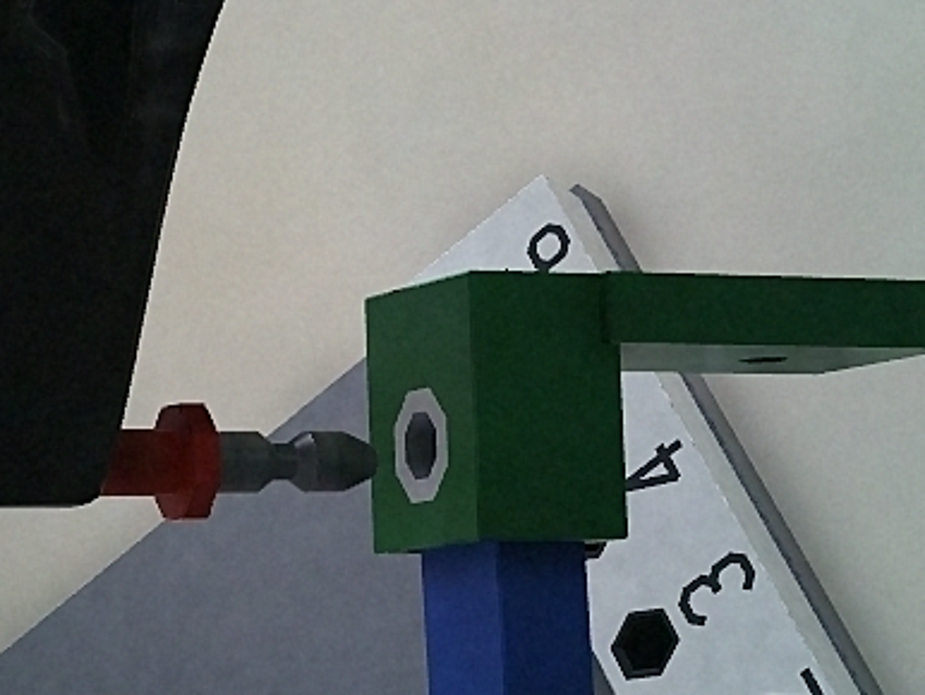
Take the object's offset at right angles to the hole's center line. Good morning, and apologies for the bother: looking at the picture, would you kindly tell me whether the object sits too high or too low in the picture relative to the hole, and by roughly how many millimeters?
Too low, by 1.6 mm
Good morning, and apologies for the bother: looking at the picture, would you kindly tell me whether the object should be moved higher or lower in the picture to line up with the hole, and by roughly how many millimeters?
Higher, by 1.6 mm
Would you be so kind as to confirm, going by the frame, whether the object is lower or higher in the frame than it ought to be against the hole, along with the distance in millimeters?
Lower, 1.6 mm
